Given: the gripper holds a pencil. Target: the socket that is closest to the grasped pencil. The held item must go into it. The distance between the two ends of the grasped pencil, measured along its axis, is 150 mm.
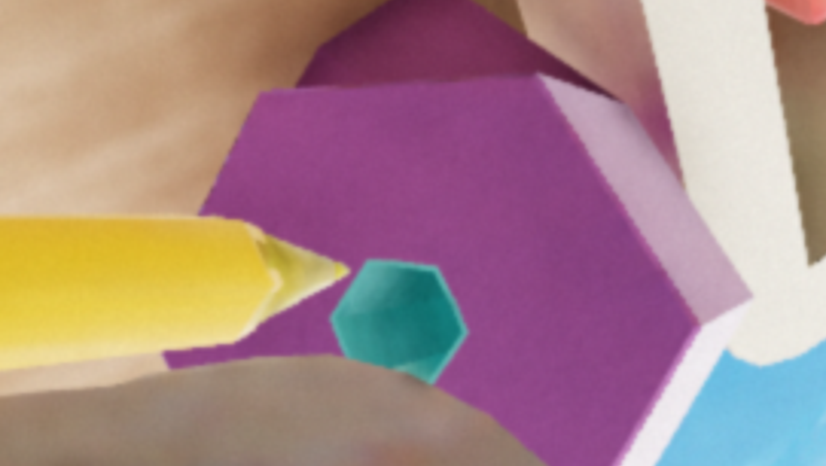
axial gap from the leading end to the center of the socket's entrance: 20 mm
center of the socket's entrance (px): (397, 325)
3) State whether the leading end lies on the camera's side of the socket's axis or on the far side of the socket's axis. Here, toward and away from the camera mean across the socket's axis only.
camera's side
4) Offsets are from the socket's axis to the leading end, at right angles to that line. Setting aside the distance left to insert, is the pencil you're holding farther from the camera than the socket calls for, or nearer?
Nearer
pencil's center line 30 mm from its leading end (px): (102, 283)
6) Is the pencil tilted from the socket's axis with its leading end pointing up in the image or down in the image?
down
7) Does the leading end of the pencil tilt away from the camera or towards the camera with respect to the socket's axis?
towards
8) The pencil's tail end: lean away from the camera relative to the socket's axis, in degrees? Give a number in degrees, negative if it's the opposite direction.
8
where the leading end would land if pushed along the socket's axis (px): (422, 262)
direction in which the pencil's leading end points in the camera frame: [0.60, 0.01, 0.80]
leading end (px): (347, 270)
